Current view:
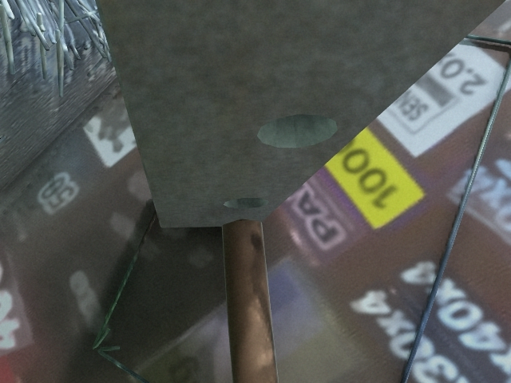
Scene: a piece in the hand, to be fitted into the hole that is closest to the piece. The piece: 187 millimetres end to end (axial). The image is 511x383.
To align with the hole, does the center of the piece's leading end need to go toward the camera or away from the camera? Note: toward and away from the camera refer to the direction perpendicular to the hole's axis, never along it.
toward
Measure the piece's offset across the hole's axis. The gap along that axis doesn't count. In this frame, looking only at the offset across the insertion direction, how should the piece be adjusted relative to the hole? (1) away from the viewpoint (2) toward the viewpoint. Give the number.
2
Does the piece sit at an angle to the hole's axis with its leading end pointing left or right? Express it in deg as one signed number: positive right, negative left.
-1
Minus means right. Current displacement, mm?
1.7 mm
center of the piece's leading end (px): x=242, y=218
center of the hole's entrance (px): x=246, y=203
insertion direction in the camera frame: [-0.06, -0.96, 0.27]
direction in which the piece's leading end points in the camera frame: [-0.07, -0.96, 0.27]
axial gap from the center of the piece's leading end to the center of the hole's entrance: 4.9 mm
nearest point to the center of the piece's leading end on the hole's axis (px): x=247, y=217
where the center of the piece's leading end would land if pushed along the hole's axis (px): x=241, y=205
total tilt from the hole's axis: 1°
